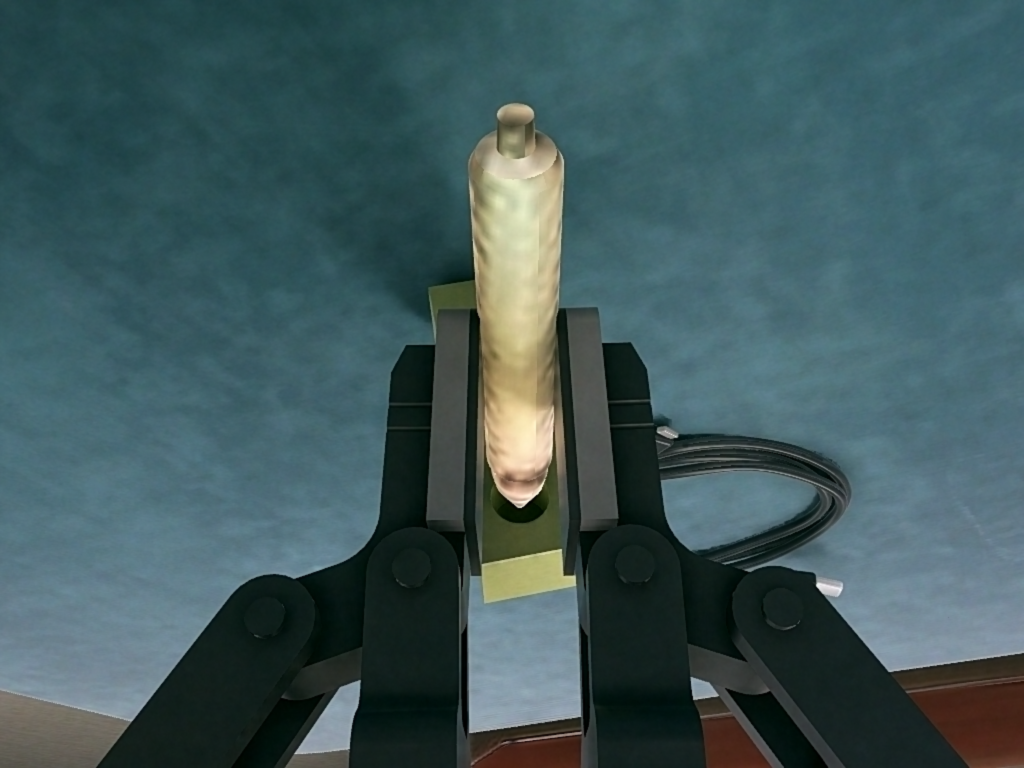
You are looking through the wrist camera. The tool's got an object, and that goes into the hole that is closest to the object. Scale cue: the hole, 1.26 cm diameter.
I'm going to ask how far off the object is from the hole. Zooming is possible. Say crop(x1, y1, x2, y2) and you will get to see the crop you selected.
crop(380, 340, 640, 600)
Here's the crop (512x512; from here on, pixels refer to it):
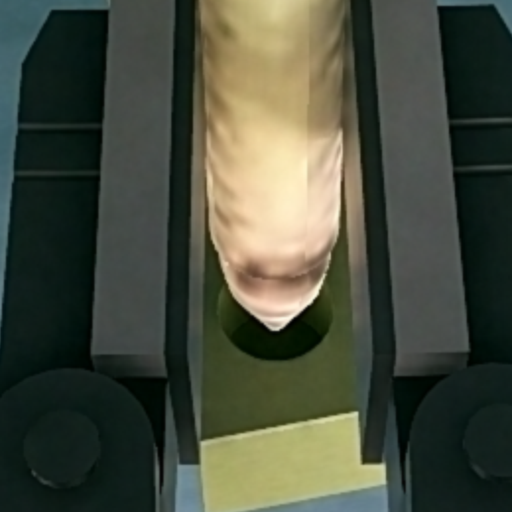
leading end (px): (275,323)
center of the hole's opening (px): (275,307)
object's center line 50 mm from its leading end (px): (272,25)
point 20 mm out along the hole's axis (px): (276,220)
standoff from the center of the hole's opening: 4 mm
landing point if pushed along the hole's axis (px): (275,339)
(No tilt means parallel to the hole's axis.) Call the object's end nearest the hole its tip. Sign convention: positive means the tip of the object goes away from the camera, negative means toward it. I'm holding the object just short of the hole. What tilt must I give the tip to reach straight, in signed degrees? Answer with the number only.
5
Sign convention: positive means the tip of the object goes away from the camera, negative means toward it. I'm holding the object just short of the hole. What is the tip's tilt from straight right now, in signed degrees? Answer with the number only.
-5
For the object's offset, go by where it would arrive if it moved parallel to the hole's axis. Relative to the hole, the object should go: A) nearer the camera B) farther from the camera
B
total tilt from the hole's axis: 5°
